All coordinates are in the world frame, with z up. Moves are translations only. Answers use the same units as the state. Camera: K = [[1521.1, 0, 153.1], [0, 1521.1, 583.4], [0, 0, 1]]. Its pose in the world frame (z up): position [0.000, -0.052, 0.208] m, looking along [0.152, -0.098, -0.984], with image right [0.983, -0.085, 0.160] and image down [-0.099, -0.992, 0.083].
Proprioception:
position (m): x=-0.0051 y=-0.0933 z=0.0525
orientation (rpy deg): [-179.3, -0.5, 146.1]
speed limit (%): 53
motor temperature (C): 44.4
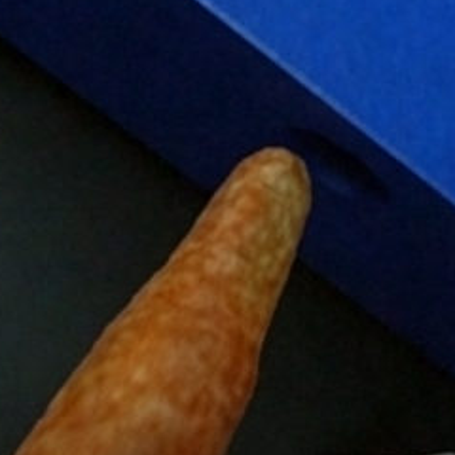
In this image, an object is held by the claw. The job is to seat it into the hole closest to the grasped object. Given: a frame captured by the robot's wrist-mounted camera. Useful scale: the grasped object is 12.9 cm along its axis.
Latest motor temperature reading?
44.4 C
